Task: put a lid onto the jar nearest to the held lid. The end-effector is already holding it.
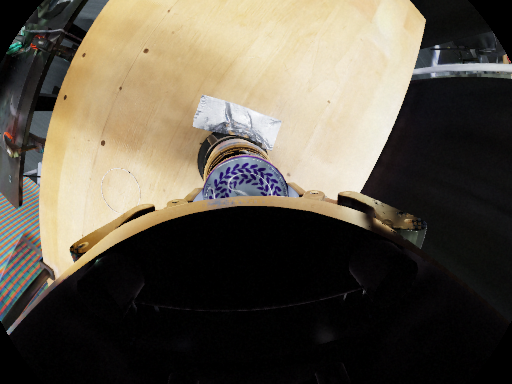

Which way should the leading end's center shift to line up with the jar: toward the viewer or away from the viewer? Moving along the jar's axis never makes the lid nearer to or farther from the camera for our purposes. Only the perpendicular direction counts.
Toward
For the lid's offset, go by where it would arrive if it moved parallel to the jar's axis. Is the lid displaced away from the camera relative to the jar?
Yes
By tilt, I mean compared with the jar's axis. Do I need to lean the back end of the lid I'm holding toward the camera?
No.
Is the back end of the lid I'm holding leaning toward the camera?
Yes.
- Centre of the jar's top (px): (242, 186)
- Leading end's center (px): (245, 198)
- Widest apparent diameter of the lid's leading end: 86 px
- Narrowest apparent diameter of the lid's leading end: 84 px
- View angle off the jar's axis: 17.1°
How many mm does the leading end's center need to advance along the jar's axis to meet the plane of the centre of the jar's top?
Can't tell exactly at this size: about 1 to 18 mm. A closer look would settle it.
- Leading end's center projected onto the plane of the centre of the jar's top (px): (243, 192)
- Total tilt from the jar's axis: 10.1°
